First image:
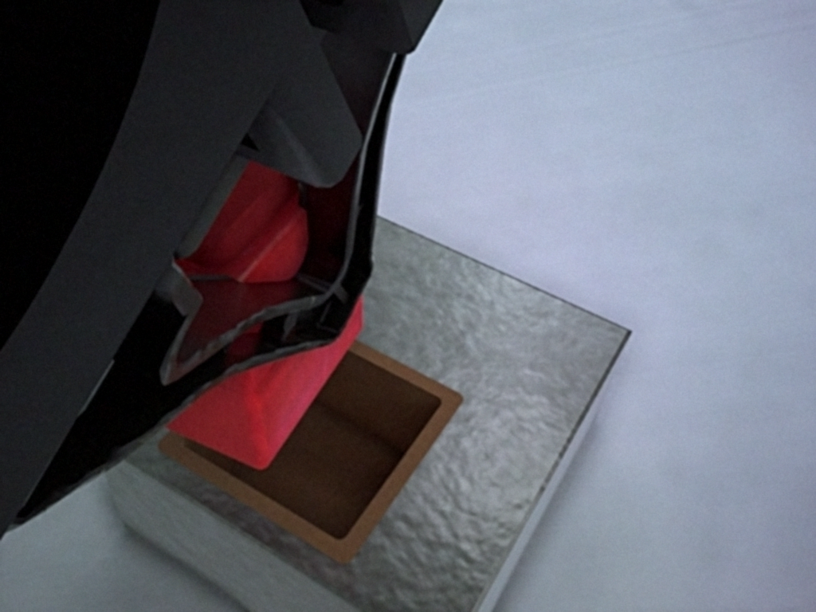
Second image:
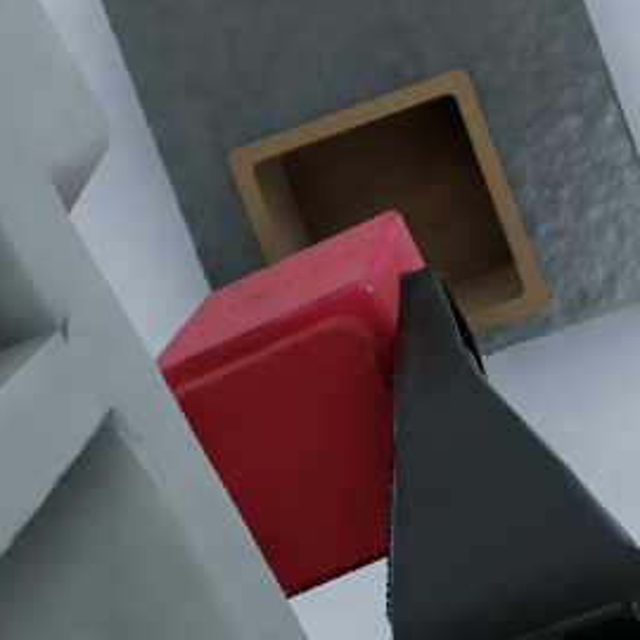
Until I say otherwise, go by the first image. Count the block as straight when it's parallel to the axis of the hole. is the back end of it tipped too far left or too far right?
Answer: left
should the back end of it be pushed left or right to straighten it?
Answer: right
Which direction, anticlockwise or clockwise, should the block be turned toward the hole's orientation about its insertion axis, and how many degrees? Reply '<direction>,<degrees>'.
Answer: clockwise,6
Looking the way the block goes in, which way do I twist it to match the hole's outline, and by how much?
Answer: Clockwise, 6°
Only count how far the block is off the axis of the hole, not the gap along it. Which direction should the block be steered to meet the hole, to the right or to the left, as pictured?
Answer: It should be steered to the right.
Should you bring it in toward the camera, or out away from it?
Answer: Out away from it
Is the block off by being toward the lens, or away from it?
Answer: Toward the lens, 2.6 mm.
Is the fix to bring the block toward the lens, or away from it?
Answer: Away from the lens, 2.6 mm.
